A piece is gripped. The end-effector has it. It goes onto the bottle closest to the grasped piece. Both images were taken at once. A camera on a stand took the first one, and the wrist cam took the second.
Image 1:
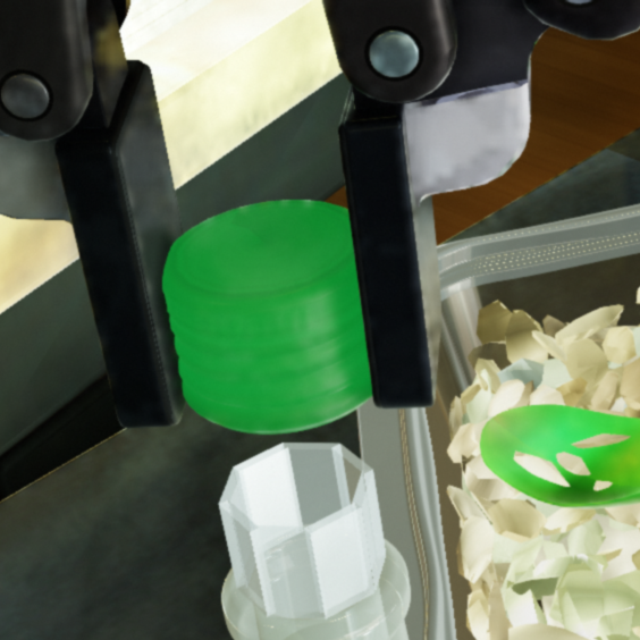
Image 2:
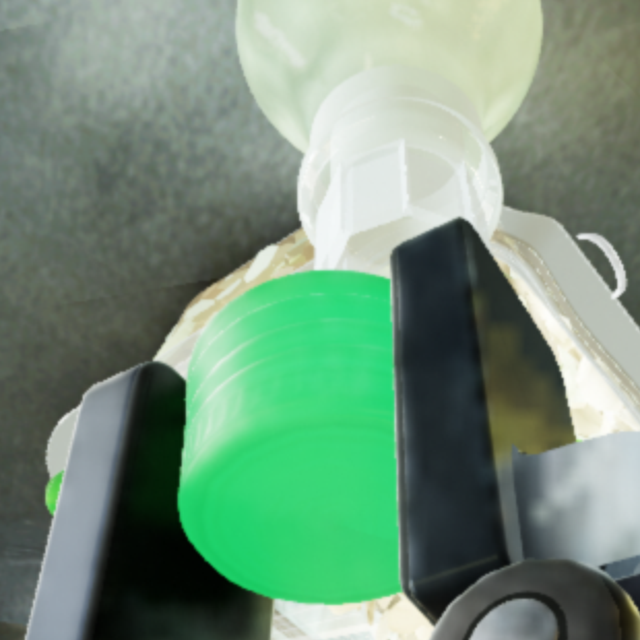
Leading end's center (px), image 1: (290, 381)
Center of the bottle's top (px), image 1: (296, 486)
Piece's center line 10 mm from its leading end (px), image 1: (276, 307)
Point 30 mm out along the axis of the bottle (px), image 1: (259, 288)
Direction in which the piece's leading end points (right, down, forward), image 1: [0.15, 0.79, 0.60]
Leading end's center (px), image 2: (330, 369)
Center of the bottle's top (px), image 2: (405, 282)
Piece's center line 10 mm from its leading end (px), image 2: (333, 448)
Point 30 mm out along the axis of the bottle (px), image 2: (418, 474)
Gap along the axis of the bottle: 22.8 mm
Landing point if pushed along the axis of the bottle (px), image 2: (333, 233)
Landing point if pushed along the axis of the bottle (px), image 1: (317, 531)
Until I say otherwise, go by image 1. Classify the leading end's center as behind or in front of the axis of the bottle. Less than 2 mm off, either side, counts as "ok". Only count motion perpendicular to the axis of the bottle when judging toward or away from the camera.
In front
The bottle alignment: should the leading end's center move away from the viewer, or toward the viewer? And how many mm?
Away, 10.1 mm
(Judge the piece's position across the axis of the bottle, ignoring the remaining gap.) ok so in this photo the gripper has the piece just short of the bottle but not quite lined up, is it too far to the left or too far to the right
too far to the right
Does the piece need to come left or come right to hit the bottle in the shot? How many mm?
Left, 1.6 mm
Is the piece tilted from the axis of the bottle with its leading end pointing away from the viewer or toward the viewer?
Toward
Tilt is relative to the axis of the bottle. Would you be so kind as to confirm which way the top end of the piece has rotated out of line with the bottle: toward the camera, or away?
Away
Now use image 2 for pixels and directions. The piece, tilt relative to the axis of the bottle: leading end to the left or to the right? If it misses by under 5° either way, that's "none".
none
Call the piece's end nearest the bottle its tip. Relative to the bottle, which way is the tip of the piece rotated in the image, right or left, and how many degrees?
Left, 1.9 degrees
